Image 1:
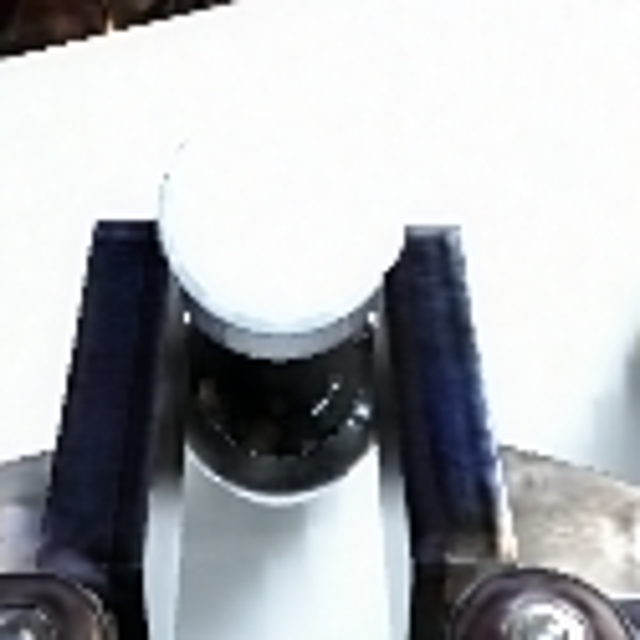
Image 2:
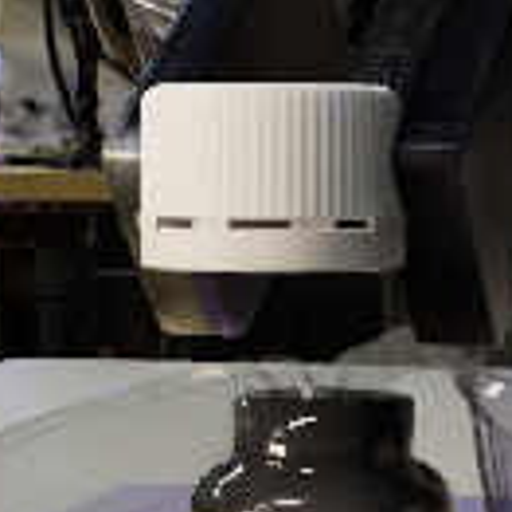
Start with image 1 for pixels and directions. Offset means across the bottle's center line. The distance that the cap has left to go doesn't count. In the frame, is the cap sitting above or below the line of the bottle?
Above
